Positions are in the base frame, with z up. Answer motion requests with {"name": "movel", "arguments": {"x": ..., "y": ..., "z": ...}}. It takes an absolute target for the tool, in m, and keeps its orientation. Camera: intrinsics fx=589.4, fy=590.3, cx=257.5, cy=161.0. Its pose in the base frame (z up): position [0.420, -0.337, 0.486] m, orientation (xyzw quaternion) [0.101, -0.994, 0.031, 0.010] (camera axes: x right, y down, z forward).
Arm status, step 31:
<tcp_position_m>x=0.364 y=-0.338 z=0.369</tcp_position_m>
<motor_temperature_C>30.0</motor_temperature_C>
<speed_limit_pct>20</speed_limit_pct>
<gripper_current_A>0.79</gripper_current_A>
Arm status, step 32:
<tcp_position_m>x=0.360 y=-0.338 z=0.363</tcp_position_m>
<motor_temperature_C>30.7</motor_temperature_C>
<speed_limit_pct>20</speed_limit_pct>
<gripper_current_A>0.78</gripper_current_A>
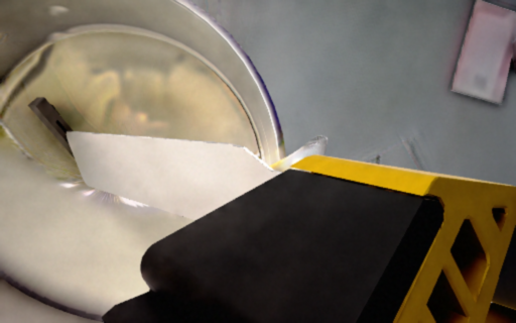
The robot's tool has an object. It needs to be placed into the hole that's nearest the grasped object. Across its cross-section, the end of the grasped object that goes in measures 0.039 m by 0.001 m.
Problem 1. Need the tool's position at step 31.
x=0.364 y=-0.338 z=0.369
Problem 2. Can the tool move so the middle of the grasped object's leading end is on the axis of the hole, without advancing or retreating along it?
{"name": "movel", "arguments": {"x": 0.360, "y": -0.348, "z": 0.363}}
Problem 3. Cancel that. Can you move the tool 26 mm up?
{"name": "movel", "arguments": {"x": 0.360, "y": -0.338, "z": 0.389}}
